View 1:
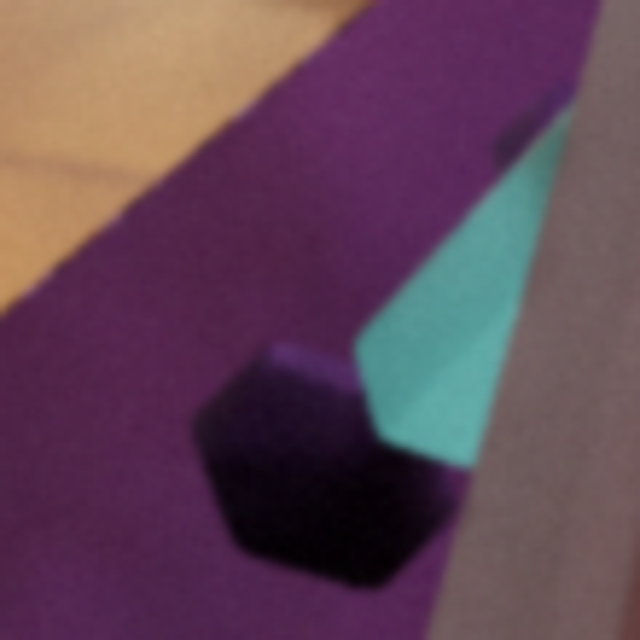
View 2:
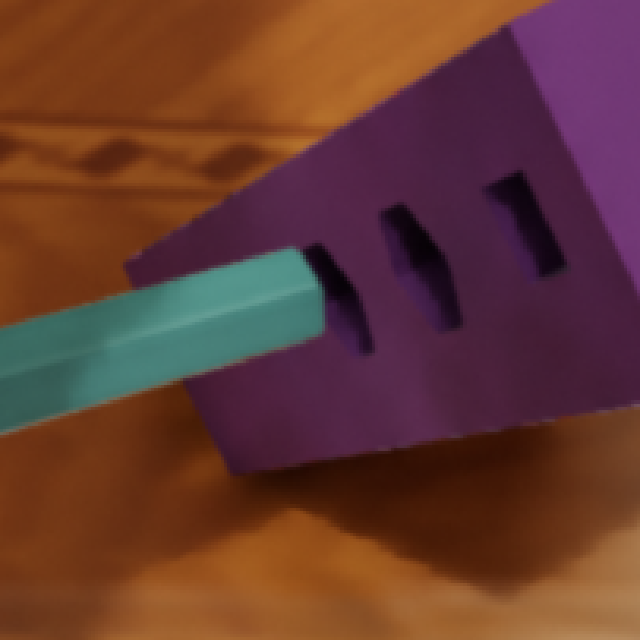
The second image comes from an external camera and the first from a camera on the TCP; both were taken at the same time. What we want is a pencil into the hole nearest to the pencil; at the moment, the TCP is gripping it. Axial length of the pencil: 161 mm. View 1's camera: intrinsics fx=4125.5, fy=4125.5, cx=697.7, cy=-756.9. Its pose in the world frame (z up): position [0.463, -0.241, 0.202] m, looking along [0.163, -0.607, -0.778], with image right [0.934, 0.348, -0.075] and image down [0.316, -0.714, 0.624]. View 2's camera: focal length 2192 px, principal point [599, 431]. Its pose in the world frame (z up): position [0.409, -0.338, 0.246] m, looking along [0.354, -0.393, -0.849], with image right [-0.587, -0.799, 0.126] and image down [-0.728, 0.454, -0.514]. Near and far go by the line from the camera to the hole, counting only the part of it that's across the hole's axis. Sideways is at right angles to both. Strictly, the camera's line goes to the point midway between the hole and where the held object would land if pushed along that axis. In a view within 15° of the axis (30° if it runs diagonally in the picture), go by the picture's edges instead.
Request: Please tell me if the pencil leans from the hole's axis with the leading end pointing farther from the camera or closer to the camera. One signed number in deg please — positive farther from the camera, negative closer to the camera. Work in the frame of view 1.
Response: +13
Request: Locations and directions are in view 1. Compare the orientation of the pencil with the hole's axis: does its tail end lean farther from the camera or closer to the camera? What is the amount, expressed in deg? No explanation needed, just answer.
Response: closer, 13 degrees
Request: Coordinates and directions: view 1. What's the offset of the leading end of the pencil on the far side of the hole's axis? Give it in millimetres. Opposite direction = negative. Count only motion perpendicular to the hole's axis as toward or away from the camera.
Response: 0
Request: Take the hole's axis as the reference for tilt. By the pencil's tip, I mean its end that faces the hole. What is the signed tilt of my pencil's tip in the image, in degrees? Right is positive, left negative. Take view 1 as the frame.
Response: -7°
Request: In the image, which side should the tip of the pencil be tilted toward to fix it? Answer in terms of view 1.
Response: Right
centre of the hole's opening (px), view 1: [324, 464]
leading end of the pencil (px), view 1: [441, 375]
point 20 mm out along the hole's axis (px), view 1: [456, 223]
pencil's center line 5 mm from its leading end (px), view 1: [476, 340]
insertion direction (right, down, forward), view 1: [-0.35, 0.71, 0.61]
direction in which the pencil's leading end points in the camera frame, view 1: [-0.36, 0.53, 0.77]
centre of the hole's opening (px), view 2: [420, 269]
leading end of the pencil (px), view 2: [301, 294]
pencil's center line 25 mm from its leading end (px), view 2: [34, 371]
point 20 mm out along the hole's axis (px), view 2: [224, 369]
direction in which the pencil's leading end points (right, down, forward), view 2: [0.77, -0.28, 0.57]
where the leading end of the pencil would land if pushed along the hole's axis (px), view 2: [405, 241]
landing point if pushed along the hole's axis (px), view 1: [370, 500]
